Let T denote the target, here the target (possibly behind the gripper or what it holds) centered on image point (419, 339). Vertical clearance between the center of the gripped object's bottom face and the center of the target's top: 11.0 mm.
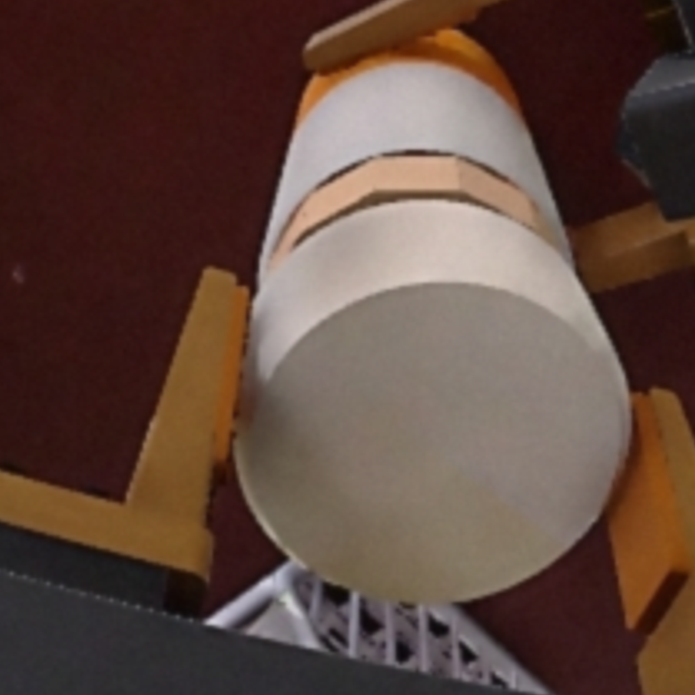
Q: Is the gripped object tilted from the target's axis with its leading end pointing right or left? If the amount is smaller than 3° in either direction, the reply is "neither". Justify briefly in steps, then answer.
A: Leading end at (420, 370)
20 mm back along its center line: (434, 441)
If it were straight, that would be at (423, 436)
The difference has a component of 10.9 px right
At about 7.82 px/mm, that's 10.9 / 7.82 = 1.4 mm
Its rear end leans asin(1.4 / 20) = 4° that way, so its leading end points left
=> Left
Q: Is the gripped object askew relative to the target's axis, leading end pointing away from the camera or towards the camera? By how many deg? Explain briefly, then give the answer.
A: If it were straight, the gripped object would be seen about 25° from end-on
It's seen about 27° from end-on
Its rear end leans 27 - 25 = 2° away from the camera, so its leading end points towards the camera
=> 2° towards
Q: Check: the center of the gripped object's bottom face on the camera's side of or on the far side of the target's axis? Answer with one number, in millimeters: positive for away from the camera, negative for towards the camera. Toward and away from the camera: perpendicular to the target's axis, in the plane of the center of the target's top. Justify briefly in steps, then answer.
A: Leading end at (420, 370), target at (419, 339)
Gap along the axis ≈ 11.0 mm
Pushed straight on, it lands at (418, 339)
Its miss has a component of 0.0 px towards the camera
Scale that way ≈ 6.18 px/mm
Offset = 0.0 / 6.18 = 0.0 mm
=> 0.0
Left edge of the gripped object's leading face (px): (238, 383)
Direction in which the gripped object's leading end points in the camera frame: [-0.12, -0.33, 0.94]
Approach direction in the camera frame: [-0.05, -0.29, 0.96]
